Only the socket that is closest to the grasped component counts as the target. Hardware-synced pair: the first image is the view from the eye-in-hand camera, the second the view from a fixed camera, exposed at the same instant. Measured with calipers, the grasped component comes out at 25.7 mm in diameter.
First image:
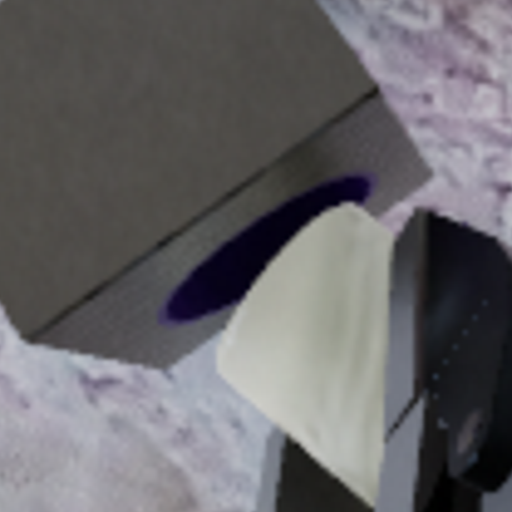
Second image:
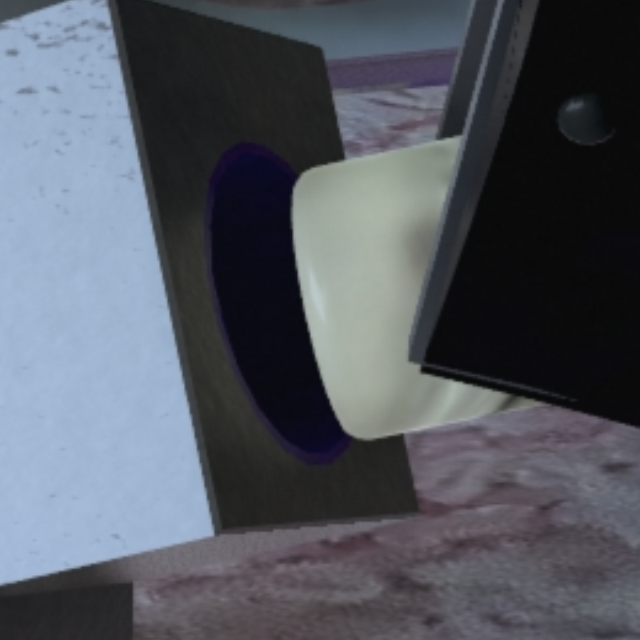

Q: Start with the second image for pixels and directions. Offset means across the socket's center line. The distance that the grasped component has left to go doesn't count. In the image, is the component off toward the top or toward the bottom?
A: Bottom

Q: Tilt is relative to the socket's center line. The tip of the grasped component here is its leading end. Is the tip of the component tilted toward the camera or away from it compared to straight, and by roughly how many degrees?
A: Toward the camera, 16°

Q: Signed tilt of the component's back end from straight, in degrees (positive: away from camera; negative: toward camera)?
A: +16°

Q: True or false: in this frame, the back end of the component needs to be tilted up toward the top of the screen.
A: True

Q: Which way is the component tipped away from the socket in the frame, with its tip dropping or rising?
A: rising

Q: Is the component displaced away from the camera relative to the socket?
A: No

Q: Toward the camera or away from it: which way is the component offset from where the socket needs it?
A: Toward
